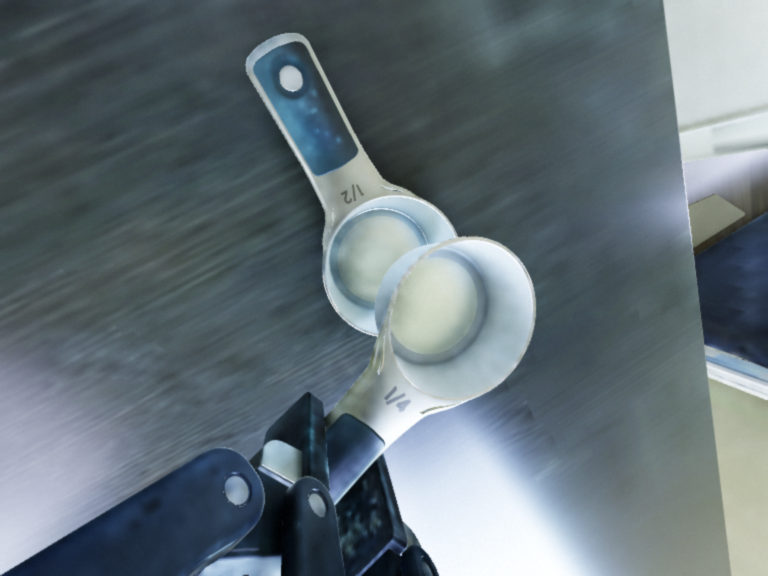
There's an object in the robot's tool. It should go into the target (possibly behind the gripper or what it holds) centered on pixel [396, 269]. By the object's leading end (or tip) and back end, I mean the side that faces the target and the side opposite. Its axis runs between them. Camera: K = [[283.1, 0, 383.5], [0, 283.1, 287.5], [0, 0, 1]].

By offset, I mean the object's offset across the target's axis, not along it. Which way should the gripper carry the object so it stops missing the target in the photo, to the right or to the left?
It should carry it to the left.

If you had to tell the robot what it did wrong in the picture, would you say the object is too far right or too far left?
I'd say it's too far right.

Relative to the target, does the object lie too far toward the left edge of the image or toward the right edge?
It lies too far toward the right edge.

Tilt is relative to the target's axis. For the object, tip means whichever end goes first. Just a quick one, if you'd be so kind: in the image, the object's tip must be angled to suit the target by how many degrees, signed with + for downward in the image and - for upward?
-4°

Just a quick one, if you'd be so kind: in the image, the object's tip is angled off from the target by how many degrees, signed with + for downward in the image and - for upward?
+4°

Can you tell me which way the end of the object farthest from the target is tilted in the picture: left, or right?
Right

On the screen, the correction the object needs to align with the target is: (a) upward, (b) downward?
(a) upward

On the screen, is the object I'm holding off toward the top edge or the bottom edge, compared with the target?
bottom
